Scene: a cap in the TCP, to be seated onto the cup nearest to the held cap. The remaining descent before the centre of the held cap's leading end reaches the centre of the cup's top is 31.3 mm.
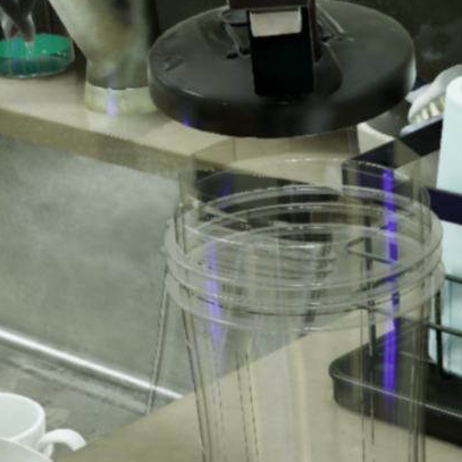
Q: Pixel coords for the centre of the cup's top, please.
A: (299, 165)
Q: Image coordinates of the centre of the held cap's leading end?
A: (281, 80)
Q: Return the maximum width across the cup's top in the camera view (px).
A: 240 px
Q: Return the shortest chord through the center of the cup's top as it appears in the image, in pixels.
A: 80 px
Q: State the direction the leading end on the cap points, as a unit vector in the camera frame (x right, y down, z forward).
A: [0.09, 0.90, 0.43]
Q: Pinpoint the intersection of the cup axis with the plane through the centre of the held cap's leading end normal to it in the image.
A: (295, 84)
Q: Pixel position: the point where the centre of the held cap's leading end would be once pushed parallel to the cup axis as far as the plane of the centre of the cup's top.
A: (285, 161)
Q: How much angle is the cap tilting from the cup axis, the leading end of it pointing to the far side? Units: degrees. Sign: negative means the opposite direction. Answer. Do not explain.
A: +7
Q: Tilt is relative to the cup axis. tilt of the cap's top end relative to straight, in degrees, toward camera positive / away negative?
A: +7°
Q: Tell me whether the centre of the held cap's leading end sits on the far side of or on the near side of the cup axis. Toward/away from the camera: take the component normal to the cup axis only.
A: far side
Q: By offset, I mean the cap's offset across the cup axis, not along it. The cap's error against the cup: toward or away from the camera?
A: Away
